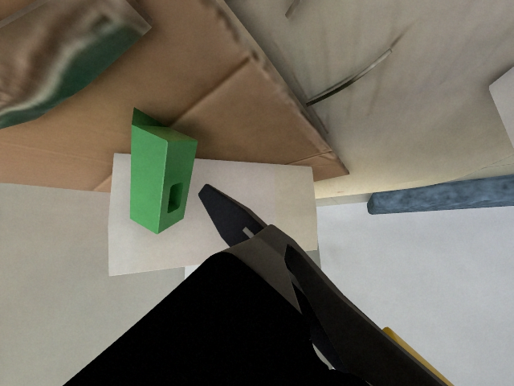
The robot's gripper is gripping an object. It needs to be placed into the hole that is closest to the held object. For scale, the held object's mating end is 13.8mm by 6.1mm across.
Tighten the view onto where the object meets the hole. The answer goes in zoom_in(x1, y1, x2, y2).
zoom_in(140, 130, 290, 280)
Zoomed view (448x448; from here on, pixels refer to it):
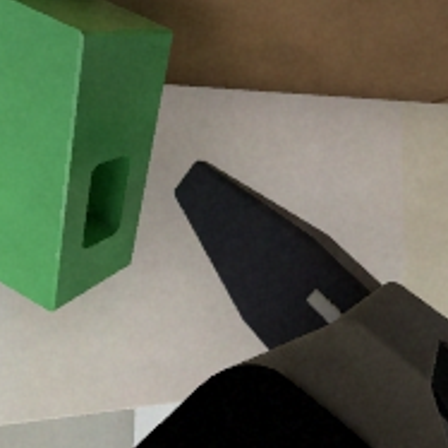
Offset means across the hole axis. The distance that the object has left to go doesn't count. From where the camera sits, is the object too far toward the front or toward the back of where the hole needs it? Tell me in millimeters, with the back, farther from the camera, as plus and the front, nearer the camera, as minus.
+6.6 mm
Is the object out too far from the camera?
Yes
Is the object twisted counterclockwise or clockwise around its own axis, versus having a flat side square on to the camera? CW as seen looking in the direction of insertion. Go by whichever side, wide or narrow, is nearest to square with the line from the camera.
counterclockwise
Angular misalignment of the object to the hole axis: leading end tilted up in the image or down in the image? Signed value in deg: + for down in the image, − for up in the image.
-17
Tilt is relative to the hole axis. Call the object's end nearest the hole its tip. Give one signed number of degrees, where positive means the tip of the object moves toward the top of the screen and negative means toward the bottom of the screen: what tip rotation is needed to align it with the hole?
-17
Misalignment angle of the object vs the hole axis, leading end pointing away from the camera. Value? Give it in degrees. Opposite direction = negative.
2
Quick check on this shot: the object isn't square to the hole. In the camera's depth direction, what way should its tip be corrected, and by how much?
Toward the camera, 2°
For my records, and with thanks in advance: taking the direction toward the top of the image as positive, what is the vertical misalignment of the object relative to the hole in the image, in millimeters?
+10.3 mm
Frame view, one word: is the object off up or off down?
up
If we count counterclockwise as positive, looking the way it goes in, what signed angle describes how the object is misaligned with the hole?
-16°
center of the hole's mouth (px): [106, 202]
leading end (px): [187, 175]
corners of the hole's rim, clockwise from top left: [92, 166], [131, 153], [118, 232], [81, 251]
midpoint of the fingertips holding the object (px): [374, 359]
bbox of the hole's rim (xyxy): [81, 153, 131, 251]
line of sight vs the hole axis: 57°
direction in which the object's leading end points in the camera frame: [-0.72, -0.65, 0.26]
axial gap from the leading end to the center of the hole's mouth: 6.6 mm
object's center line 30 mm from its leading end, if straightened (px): [334, 248]
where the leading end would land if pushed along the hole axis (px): [157, 160]
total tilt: 17°
